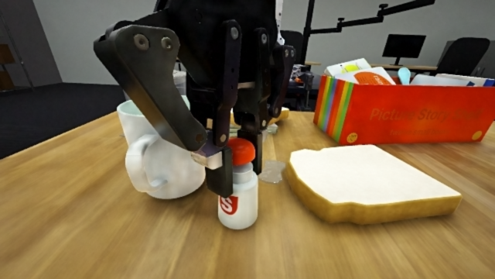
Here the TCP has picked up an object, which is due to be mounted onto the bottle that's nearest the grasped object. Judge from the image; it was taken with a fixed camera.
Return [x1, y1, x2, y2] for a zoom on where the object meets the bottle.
[170, 100, 270, 200]
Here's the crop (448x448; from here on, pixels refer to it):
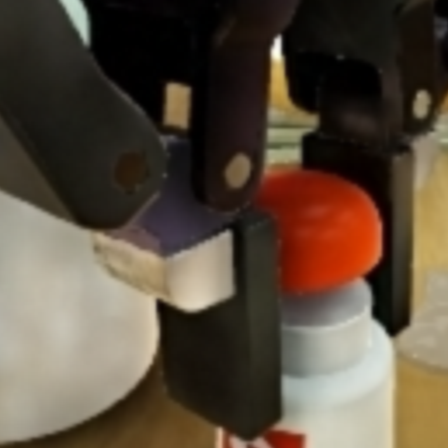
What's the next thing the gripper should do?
Tilt the object's rear end 3 degrees towards the camera, pivoting on its bottom. Move the object 2.4 mm right and 2.2 mm towards the camera. Then slide it straight on.
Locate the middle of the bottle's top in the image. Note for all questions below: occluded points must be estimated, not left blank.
(308, 291)
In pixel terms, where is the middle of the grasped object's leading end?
(294, 250)
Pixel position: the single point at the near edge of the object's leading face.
(293, 294)
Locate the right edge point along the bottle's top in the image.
(373, 291)
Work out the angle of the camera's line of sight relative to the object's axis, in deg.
63 degrees
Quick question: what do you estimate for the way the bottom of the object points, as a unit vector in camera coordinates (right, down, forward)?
[-0.01, 0.92, 0.38]
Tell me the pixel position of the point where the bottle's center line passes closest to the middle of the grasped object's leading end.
(309, 257)
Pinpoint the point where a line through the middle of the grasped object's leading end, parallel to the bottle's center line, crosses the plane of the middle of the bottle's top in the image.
(294, 283)
